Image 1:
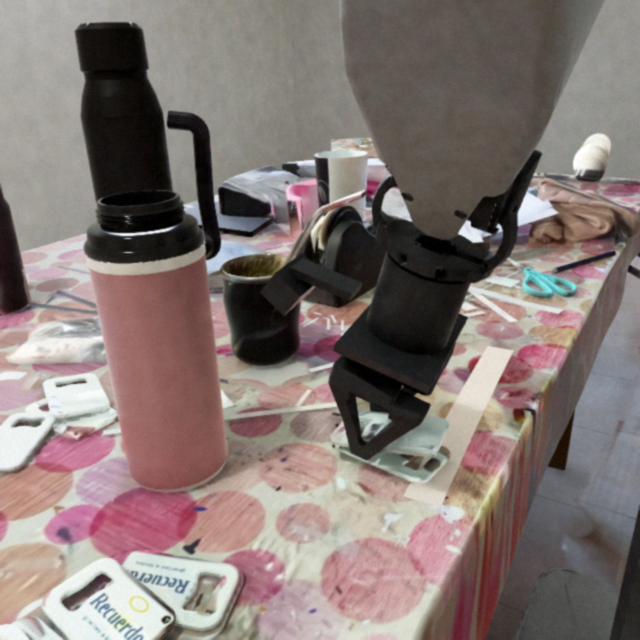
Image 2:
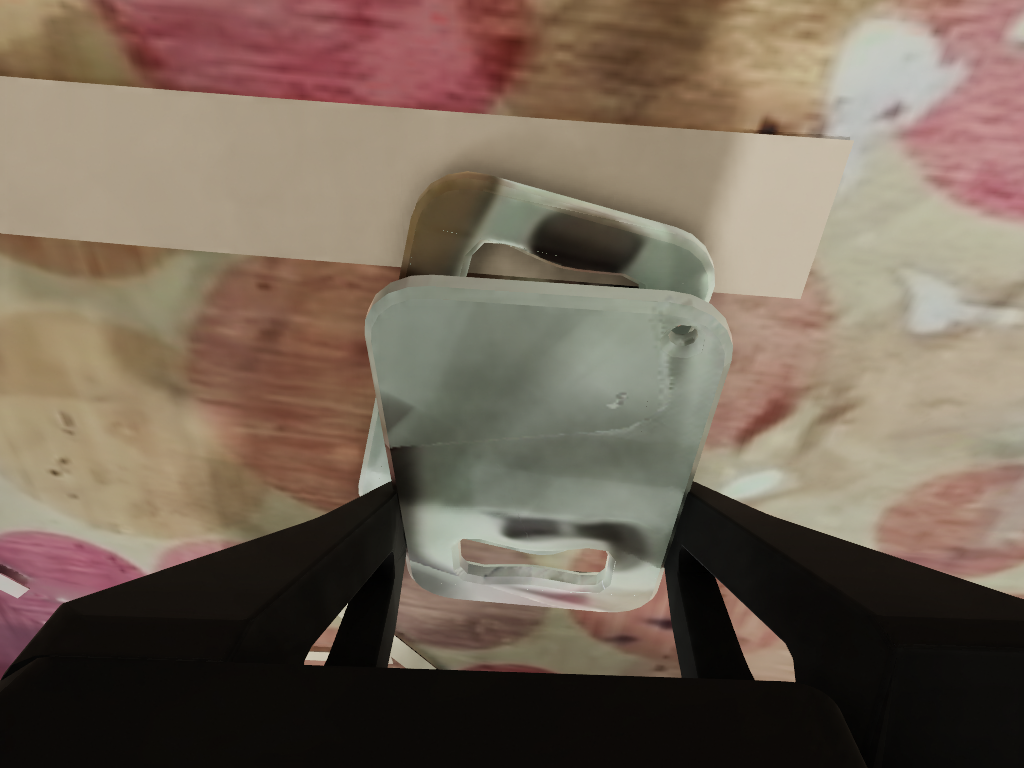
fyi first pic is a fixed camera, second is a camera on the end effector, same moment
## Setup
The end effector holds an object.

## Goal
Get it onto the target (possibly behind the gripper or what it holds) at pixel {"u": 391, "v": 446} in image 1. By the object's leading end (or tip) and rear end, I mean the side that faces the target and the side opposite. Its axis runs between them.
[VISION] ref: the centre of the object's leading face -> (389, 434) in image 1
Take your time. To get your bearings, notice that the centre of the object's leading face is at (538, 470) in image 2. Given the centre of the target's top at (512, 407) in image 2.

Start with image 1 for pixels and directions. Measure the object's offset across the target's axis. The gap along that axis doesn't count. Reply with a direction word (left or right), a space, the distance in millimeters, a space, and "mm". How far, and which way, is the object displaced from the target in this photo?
left 2 mm

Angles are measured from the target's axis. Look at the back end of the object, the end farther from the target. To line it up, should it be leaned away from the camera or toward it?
Toward it

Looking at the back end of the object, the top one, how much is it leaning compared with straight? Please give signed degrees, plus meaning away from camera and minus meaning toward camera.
+3°

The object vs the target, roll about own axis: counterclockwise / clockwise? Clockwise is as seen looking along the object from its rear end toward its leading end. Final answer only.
counterclockwise

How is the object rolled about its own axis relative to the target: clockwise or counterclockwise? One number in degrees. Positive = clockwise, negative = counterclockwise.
-13

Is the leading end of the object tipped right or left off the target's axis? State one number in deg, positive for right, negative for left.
+7

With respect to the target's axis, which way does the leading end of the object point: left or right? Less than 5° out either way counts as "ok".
right

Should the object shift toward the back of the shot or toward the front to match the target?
Toward the back

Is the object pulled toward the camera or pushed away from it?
pulled

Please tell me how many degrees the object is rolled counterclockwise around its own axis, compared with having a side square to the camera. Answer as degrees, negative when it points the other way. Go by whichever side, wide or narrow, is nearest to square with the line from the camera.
-23
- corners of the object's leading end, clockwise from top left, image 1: (351, 413), (452, 423), (435, 459), (326, 445)
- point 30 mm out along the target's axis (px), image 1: (392, 413)
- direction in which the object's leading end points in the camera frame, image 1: [0.15, 0.93, 0.33]
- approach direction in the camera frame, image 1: [0.03, 0.92, 0.40]
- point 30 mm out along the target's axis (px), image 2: (497, 539)
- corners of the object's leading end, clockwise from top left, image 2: (360, 264), (745, 289), (649, 598), (414, 578)
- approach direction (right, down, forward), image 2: [0.08, -0.65, 0.76]
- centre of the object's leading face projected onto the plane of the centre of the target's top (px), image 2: (542, 409)
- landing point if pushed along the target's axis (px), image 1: (389, 450)
